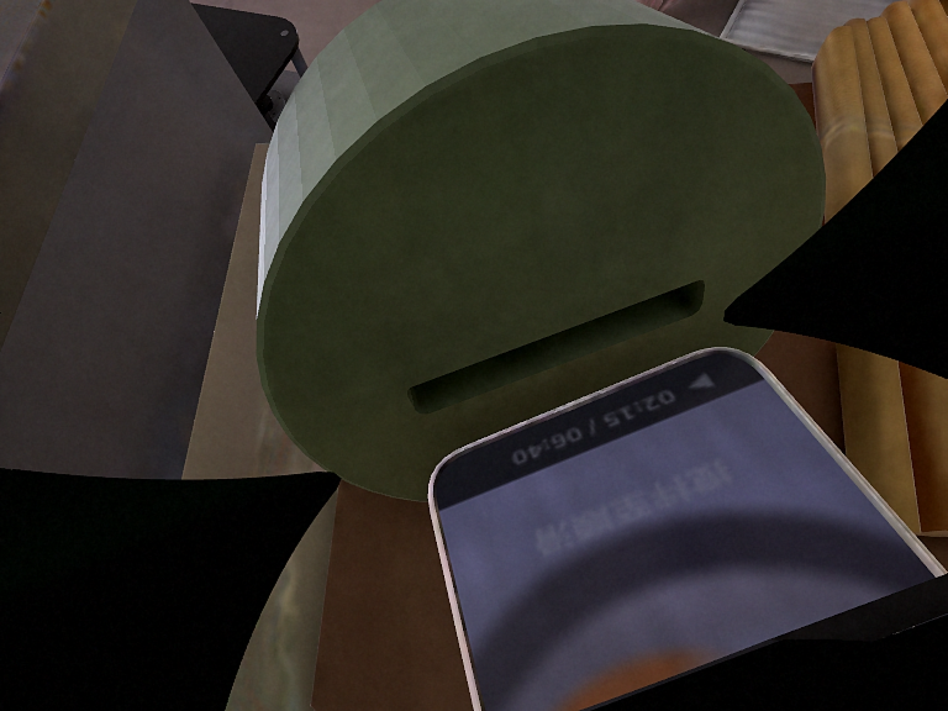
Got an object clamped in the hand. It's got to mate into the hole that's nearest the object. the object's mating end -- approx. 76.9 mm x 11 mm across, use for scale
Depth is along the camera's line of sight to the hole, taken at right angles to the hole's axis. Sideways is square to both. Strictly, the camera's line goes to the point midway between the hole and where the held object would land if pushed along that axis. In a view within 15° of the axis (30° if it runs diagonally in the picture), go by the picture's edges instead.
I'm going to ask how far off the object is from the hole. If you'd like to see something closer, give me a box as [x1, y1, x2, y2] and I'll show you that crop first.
[300, 211, 800, 711]
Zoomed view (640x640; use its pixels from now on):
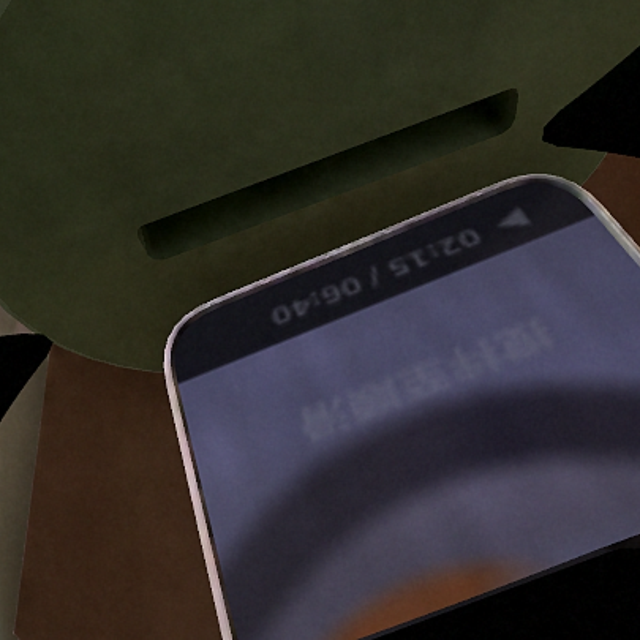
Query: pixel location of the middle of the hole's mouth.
[330, 177]
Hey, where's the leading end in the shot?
[355, 252]
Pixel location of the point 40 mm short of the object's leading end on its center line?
[467, 475]
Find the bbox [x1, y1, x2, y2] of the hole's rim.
[133, 85, 519, 264]
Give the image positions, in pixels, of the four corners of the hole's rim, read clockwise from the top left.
[133, 228], [519, 85], [513, 129], [152, 264]
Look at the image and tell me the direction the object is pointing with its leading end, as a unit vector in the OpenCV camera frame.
[-0.26, -0.70, 0.66]
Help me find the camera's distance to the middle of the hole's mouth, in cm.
13.0 cm
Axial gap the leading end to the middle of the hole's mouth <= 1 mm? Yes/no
No
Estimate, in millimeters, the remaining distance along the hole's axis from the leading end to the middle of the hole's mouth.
17 mm
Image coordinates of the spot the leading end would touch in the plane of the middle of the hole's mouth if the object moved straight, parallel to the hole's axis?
[321, 188]
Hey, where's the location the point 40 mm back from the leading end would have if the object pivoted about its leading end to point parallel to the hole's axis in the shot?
[472, 470]
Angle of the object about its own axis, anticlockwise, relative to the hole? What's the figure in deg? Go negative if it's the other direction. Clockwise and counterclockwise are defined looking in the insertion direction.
4.6
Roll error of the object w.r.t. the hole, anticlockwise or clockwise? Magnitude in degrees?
Anticlockwise, 4.6°
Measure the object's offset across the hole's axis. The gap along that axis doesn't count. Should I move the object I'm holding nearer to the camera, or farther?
I should move it nearer.
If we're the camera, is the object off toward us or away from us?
away from us
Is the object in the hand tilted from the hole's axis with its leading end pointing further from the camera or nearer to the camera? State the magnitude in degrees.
Nearer, 1.4°
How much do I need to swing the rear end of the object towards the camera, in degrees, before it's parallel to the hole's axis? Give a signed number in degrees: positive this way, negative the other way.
1.4
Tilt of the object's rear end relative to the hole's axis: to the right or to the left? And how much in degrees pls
Left, 1.2°
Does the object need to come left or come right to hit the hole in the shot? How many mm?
Right, 3 mm
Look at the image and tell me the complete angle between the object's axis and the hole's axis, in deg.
1.8°
